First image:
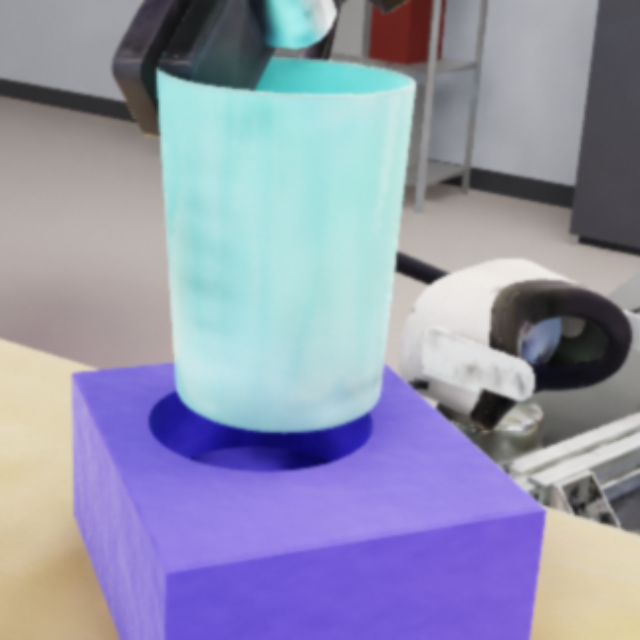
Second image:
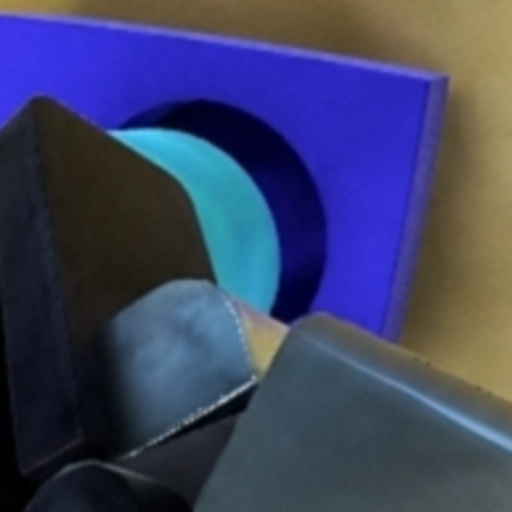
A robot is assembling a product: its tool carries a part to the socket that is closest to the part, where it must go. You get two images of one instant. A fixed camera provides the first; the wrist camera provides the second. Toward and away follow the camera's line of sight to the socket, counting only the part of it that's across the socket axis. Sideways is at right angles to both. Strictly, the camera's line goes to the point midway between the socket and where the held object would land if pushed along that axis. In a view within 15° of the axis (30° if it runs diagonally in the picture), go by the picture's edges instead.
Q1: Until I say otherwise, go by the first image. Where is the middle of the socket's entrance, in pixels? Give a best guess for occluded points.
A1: [261, 419]

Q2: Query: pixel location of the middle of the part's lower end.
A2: [278, 390]

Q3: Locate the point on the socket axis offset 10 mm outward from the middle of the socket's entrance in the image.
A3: [263, 375]

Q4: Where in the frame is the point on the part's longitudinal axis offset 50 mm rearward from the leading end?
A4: [289, 153]

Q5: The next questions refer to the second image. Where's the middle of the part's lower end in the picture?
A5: [162, 253]

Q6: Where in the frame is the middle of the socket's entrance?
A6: [196, 235]

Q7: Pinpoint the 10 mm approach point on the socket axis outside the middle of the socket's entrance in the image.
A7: [174, 246]

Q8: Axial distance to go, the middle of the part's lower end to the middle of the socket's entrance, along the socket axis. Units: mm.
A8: 7.5 mm

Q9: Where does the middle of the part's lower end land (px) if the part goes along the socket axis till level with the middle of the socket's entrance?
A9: [179, 244]

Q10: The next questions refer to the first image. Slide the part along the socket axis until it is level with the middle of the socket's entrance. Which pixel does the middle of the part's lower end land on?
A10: [277, 423]

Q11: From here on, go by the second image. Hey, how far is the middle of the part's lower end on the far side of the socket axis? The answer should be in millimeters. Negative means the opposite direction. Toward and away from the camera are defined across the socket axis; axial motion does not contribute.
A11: 3.7

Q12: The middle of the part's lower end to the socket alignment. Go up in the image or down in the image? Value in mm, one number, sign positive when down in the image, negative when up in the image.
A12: -0.1

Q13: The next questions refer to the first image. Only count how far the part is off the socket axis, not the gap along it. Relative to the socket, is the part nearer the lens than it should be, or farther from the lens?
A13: Nearer

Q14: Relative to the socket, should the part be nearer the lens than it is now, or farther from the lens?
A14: Farther
